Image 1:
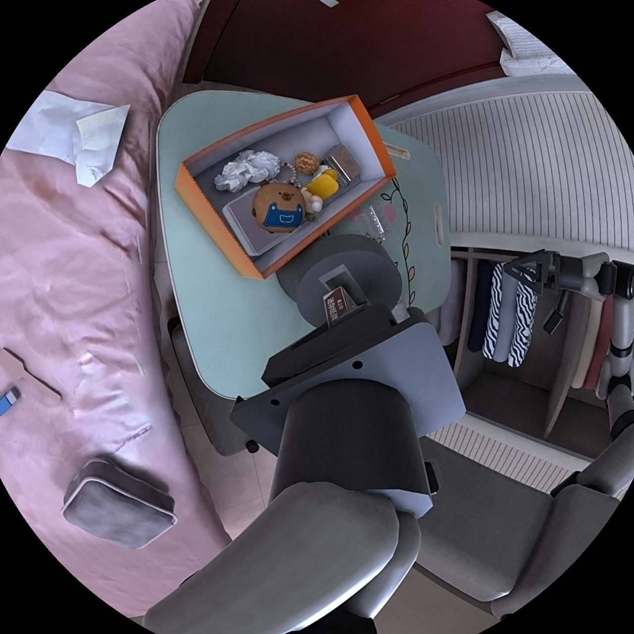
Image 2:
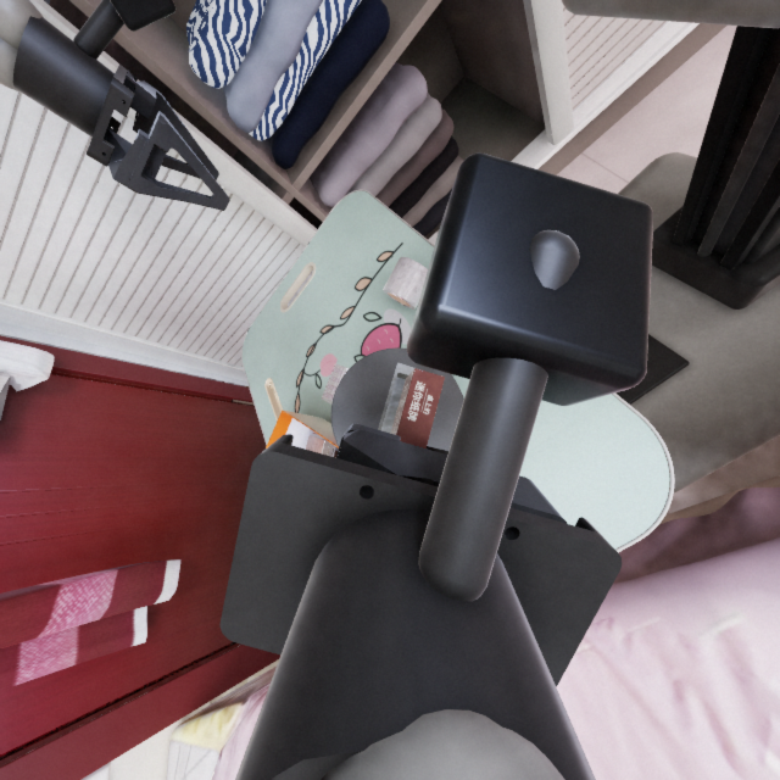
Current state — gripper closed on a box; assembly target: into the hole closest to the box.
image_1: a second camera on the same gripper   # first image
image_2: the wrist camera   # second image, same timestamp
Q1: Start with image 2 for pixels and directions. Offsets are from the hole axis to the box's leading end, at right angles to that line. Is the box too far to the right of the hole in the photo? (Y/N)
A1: Y
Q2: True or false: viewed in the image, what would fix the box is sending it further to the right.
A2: False
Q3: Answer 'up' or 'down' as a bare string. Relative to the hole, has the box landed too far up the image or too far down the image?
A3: down
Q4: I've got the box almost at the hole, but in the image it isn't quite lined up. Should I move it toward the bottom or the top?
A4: top
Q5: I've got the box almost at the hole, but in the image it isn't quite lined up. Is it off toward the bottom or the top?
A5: bottom
